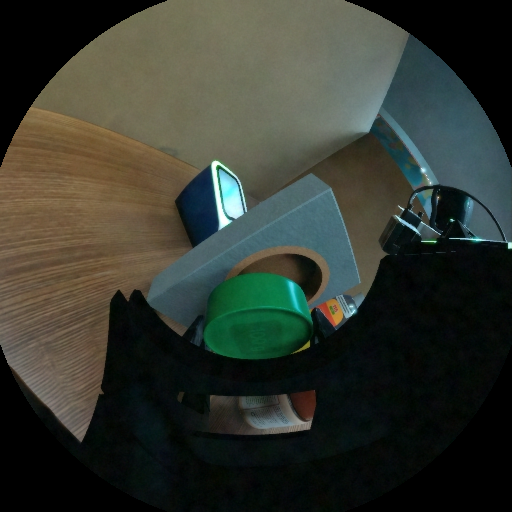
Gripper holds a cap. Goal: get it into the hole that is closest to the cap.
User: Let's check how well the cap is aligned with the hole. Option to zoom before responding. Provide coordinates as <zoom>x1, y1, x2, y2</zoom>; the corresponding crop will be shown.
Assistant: <zoom>140, 220, 380, 460</zoom>
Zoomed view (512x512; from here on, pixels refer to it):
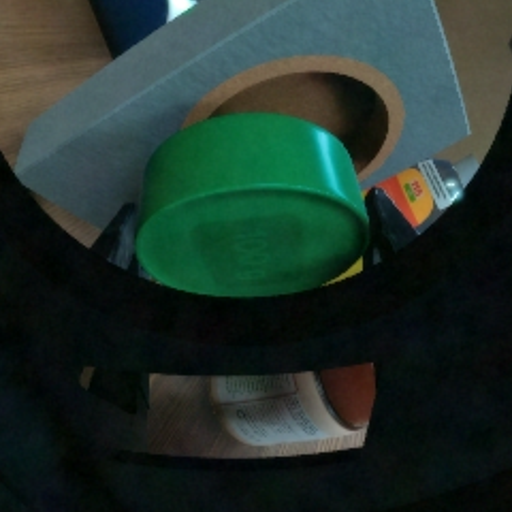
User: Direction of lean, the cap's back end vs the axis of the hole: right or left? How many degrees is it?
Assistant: left, 2.7°
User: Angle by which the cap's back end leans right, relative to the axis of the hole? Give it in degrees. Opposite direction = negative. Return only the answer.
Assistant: -2.7
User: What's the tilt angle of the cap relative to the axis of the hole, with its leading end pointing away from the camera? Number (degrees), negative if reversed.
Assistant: 5.1
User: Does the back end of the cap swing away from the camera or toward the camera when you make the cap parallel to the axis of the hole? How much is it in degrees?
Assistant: away, 5.1°
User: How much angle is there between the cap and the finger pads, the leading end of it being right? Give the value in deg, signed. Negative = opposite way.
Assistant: -2.0
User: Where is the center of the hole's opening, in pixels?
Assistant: (294, 149)
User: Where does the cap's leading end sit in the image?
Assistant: (248, 192)
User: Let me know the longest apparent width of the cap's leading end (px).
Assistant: 211 px
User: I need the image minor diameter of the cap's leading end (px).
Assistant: 133 px
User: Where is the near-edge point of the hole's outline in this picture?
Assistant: (285, 74)
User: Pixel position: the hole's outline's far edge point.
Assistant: (300, 200)
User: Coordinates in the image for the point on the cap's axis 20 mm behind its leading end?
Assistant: (252, 246)
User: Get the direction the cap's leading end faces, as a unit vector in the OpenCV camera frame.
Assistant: [-0.06, -0.58, 0.81]
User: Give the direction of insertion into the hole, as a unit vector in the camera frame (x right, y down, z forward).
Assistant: [-0.12, -0.64, 0.76]
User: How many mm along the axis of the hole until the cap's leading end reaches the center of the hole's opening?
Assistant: 14.6 mm
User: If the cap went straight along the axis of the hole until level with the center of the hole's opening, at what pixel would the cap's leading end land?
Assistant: (243, 156)
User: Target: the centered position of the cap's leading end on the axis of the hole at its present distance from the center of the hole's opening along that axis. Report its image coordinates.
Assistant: (303, 184)
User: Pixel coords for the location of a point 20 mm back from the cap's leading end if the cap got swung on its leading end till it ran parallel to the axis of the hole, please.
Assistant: (257, 249)
